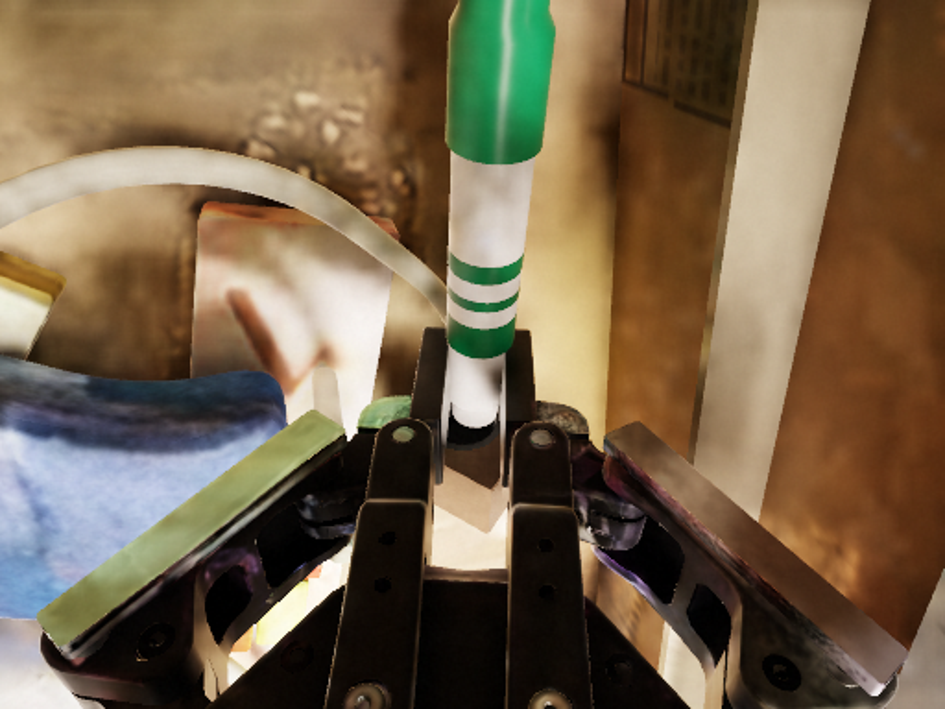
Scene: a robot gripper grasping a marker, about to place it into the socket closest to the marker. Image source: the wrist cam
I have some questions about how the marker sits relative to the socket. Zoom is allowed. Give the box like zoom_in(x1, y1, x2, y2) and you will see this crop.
zoom_in(340, 230, 580, 470)
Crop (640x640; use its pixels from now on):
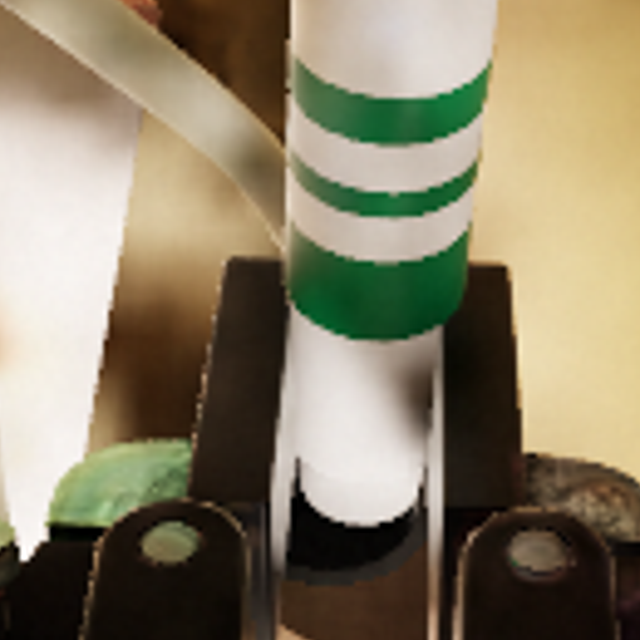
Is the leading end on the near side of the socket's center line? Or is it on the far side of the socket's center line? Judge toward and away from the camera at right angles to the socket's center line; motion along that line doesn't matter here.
Far side
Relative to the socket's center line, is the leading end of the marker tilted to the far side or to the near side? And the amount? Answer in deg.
Near side, 1 degree
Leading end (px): (359, 477)
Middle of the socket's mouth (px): (330, 500)
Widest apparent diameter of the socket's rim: 178 px
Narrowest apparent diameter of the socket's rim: 136 px
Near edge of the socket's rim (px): (327, 571)
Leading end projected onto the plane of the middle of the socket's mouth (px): (359, 488)
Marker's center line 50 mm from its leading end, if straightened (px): (376, 105)
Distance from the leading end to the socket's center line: 4 mm
